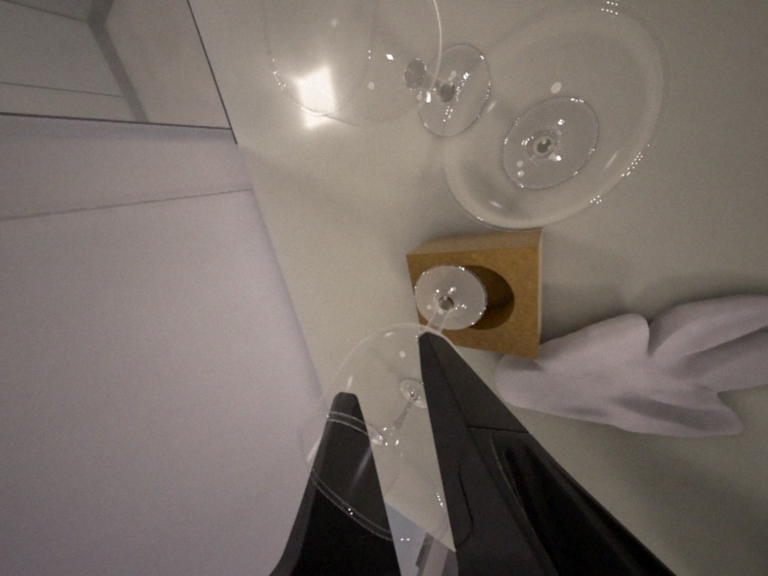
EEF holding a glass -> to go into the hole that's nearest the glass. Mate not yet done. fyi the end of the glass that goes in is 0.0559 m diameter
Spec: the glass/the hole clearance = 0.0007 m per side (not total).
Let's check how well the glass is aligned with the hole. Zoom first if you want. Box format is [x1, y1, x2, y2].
[210, 120, 580, 490]
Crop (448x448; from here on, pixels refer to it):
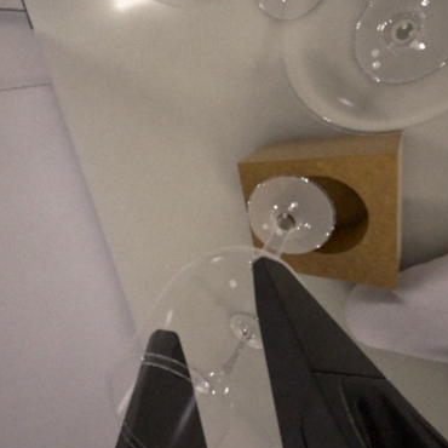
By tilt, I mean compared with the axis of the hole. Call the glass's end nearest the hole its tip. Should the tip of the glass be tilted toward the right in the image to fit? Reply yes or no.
yes
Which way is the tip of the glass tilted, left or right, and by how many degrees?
Left, 6 degrees
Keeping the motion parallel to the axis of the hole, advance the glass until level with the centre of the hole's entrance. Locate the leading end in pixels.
(294, 207)
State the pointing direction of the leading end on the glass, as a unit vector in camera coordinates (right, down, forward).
[0.41, -0.37, 0.83]
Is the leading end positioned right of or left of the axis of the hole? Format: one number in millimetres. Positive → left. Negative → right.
16.6
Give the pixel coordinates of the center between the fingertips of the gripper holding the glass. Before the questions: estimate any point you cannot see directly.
(208, 303)
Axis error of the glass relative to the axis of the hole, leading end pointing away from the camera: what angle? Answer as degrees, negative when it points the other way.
8
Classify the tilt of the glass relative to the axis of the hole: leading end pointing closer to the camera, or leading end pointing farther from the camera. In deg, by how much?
farther, 8°
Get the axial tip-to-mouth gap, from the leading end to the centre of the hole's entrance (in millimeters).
10.7 mm
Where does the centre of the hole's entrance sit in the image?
(319, 216)
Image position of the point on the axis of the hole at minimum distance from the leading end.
(314, 224)
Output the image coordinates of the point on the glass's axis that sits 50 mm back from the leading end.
(270, 254)
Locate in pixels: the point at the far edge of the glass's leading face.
(270, 245)
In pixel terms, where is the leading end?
(288, 215)
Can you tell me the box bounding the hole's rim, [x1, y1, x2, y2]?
[277, 175, 369, 254]
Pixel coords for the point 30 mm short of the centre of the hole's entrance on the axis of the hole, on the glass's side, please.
(306, 240)
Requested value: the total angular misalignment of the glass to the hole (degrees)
10°
